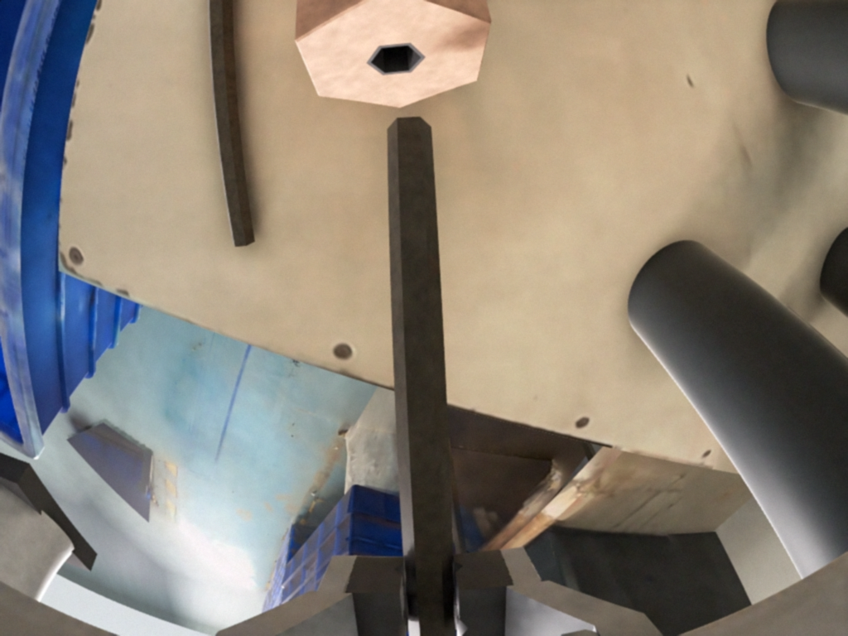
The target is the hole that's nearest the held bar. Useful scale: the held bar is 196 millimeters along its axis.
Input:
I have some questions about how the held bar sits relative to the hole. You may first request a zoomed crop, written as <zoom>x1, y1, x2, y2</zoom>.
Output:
<zoom>260, 0, 520, 260</zoom>
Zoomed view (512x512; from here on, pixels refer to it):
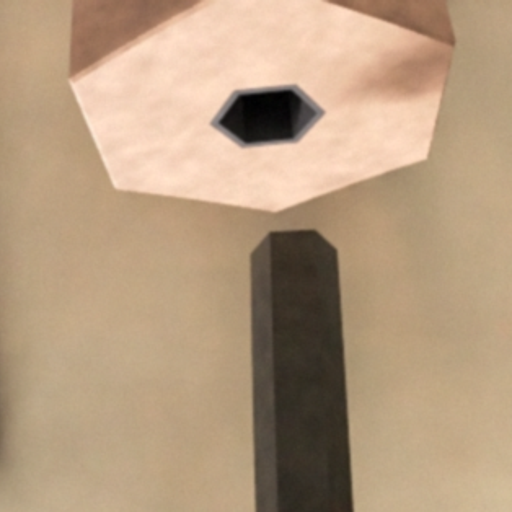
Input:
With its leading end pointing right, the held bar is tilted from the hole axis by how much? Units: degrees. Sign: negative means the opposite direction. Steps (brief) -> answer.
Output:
Leading end at (293, 251)
20 mm back along its center line: (299, 404)
If it were straight, that would be at (311, 411)
The difference has a component of 10.5 px left
At about 9.18 px/mm, that's 10.5 / 9.18 = 1.1 mm
Its tail end leans asin(1.1 / 20) = 3° that way, so its leading end points right
So: +3
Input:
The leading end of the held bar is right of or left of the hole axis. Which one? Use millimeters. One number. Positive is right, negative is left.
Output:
+1.4
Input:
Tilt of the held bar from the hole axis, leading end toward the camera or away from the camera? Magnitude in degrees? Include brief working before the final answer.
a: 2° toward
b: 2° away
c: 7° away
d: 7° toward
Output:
Leading end at (293, 251)
20 mm back along its center line: (299, 404)
If it were straight, that would be at (311, 411)
The difference has a component of 6.2 px toward the camera
At about 2.57 px/mm, that's 6.2 / 2.57 = 2.4 mm
Its tail end leans asin(2.4 / 20) = 7° that way, so its leading end points away from the camera
So: c
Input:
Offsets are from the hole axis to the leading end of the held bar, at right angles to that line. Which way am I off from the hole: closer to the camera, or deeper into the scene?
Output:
Deeper into the scene.
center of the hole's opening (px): (267, 117)
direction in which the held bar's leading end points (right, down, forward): [-0.05, -0.99, 0.14]
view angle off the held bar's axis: 56°
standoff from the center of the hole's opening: 16.8 mm
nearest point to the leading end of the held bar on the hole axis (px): (279, 234)
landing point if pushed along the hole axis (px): (281, 137)
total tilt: 8°
